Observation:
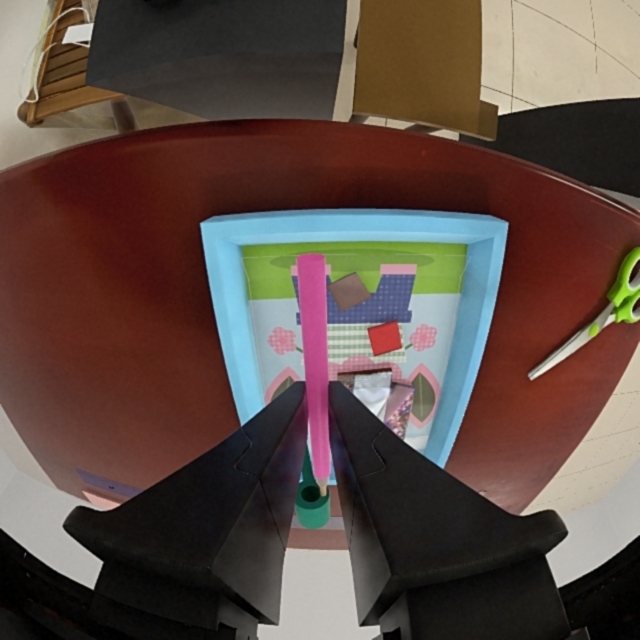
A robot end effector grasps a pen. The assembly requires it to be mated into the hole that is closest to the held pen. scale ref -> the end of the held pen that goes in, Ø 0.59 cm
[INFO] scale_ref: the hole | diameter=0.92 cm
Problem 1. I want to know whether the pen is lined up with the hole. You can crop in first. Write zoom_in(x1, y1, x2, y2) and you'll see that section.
zoom_in(280, 440, 380, 540)
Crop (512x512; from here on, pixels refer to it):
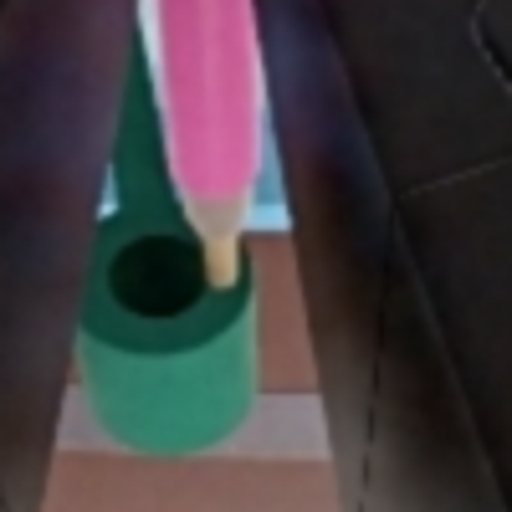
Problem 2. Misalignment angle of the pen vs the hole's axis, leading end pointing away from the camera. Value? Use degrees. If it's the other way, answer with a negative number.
+0.5
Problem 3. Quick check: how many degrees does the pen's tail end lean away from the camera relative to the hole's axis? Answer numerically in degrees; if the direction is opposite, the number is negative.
-0.5
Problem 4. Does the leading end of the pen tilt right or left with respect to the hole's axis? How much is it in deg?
0.0 degrees
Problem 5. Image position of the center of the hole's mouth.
(158, 275)
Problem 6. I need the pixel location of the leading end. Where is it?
(222, 275)
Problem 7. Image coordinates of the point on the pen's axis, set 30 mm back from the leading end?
(211, 84)
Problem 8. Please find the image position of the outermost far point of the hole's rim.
(155, 234)
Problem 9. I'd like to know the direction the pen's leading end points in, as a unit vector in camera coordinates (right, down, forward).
[0.04, 0.88, 0.47]
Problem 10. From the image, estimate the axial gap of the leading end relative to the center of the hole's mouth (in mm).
0.7 mm
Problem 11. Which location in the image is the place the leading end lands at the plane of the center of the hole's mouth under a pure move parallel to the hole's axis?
(222, 279)
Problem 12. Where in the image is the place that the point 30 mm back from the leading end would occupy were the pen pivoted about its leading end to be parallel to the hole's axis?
(210, 82)
